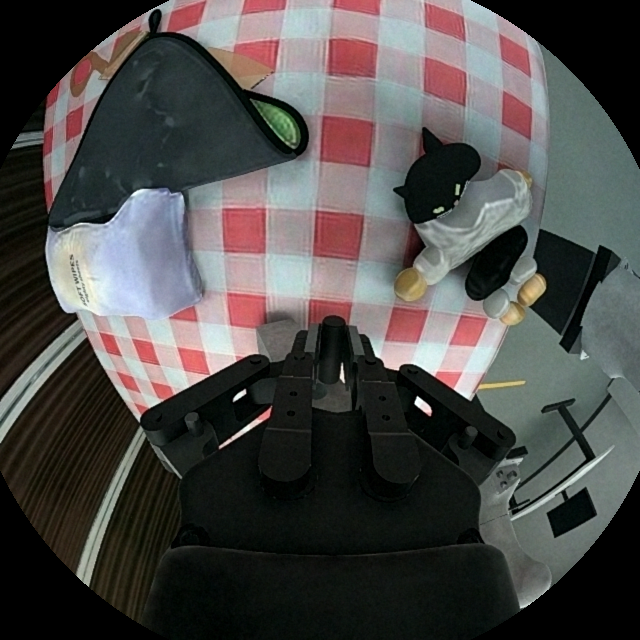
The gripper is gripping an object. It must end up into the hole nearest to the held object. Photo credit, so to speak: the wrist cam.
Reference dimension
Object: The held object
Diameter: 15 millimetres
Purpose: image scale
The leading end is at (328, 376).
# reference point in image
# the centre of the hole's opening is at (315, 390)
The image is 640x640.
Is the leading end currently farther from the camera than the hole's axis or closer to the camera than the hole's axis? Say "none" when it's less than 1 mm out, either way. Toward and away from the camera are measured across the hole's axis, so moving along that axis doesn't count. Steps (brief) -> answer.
Leading end at (328, 376), hole at (315, 390)
Gap along the axis ≈ 11.2 mm
Pushed straight in, it lands at (327, 388)
Its miss has a component of 3.5 px farther from the camera
Scale that way ≈ 1.07 px/mm
Offset = 3.5 / 1.07 = 3.3 mm
Answer: Farther
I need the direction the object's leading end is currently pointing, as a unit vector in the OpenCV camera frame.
[-0.05, 0.86, 0.50]
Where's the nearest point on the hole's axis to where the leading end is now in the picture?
(316, 379)
